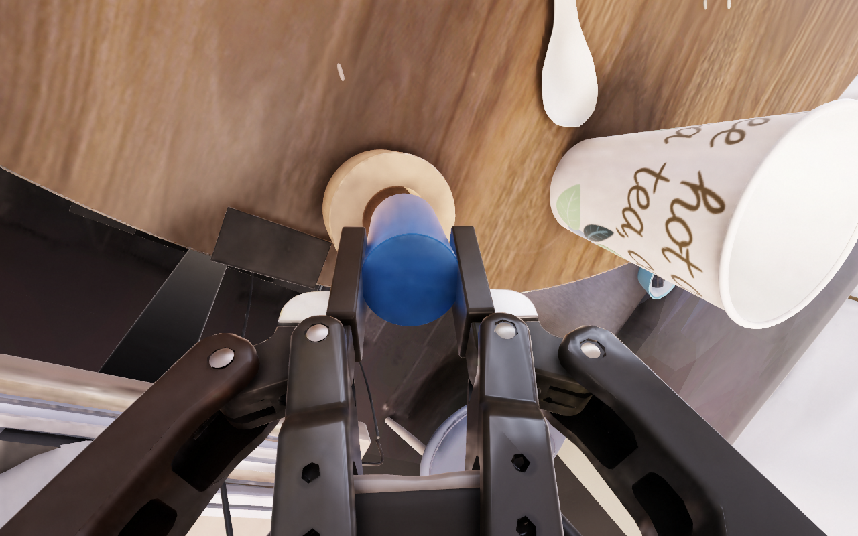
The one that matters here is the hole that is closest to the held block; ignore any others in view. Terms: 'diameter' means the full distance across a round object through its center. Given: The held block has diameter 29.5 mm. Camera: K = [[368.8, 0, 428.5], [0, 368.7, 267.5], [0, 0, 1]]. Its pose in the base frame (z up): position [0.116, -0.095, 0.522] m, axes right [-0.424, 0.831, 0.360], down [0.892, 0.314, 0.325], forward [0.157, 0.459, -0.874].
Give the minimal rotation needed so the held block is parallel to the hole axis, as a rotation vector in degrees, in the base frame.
[-13, -9, 0]
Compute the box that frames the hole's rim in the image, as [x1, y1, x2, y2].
[362, 186, 428, 253]
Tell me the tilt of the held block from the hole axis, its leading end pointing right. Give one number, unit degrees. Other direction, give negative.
16
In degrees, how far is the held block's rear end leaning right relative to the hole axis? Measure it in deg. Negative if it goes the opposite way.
-16
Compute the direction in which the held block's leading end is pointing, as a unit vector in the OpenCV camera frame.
[-0.10, -0.37, 0.92]
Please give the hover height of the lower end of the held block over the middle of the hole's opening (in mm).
12.4
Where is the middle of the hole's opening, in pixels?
(396, 220)
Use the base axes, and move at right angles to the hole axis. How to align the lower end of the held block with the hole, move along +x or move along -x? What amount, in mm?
0.1 mm -x
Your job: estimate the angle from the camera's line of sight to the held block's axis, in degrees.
16
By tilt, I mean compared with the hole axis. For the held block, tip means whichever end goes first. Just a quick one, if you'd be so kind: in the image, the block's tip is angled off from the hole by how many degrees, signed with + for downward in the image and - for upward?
-2°
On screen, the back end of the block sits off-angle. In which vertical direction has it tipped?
Down
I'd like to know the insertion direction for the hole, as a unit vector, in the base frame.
[0.00, 0.00, -1.00]
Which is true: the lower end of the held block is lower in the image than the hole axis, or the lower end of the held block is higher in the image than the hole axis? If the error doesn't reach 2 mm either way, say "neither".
neither
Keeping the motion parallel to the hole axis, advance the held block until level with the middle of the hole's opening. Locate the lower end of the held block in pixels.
(396, 221)
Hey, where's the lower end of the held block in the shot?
(404, 227)
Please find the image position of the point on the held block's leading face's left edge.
(370, 227)
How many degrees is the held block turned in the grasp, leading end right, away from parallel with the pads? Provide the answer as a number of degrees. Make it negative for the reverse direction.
-1
